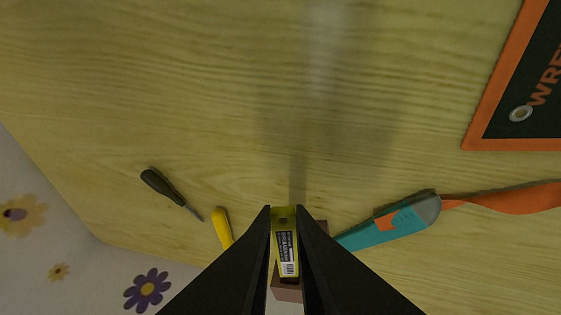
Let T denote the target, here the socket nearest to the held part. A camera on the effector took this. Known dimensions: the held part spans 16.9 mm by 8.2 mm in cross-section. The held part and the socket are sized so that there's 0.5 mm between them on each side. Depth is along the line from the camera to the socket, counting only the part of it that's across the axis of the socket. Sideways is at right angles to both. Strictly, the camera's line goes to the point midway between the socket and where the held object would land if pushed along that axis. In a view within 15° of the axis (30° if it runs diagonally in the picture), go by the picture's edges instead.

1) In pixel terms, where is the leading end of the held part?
(289, 272)

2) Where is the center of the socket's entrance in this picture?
(289, 278)

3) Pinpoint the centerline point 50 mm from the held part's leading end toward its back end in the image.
(286, 249)

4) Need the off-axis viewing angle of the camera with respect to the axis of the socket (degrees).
29°

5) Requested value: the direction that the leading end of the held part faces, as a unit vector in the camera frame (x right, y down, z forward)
[0.07, 0.74, 0.67]

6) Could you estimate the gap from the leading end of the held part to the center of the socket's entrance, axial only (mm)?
2.7 mm

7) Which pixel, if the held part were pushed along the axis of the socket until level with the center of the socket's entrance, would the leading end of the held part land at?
(289, 274)

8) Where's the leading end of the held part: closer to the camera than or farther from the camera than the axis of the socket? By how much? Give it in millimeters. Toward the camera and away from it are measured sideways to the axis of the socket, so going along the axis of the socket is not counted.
farther, 3.8 mm

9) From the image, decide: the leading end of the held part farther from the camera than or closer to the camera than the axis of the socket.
farther

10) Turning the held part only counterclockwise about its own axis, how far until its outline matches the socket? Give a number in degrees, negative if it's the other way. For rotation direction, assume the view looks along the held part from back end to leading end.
-11

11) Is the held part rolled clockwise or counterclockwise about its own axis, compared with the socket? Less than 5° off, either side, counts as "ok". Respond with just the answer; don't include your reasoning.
counterclockwise

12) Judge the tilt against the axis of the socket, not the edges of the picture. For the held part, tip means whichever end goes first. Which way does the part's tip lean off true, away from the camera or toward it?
Away

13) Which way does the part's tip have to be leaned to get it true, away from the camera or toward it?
Toward

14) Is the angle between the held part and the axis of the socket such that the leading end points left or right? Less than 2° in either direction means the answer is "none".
left

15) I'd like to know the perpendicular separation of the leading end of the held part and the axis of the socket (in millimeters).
4.1 mm
